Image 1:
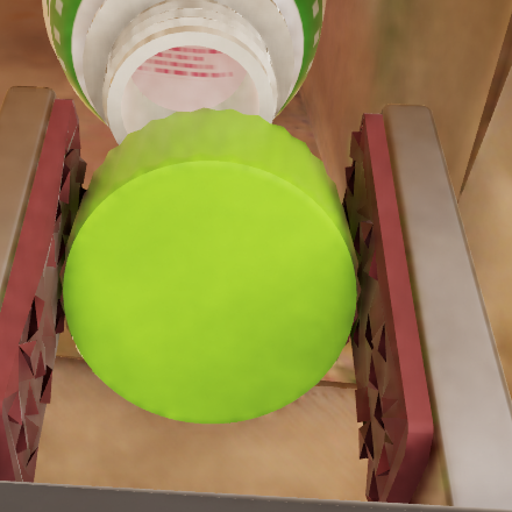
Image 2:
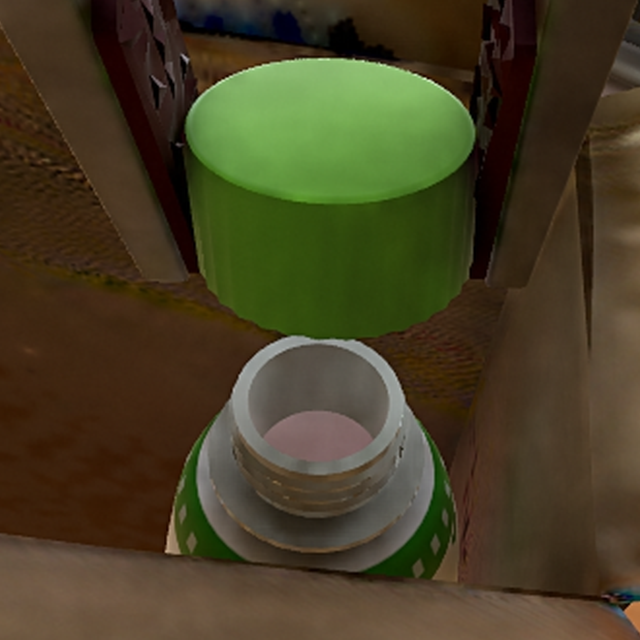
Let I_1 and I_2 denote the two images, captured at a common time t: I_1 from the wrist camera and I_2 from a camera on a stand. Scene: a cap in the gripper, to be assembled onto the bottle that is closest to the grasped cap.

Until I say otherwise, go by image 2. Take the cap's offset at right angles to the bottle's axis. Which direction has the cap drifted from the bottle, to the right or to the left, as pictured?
It has drifted to the right.
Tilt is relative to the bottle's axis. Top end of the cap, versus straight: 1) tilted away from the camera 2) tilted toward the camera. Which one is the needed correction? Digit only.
2
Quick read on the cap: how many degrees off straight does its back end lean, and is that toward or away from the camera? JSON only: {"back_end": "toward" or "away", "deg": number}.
{"back_end": "away", "deg": 12.1}
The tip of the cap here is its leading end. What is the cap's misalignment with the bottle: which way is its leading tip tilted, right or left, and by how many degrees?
Right, 3.4 degrees
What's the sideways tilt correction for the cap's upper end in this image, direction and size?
Right, 3.4°
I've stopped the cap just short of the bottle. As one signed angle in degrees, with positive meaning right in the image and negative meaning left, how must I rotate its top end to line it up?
3.4°
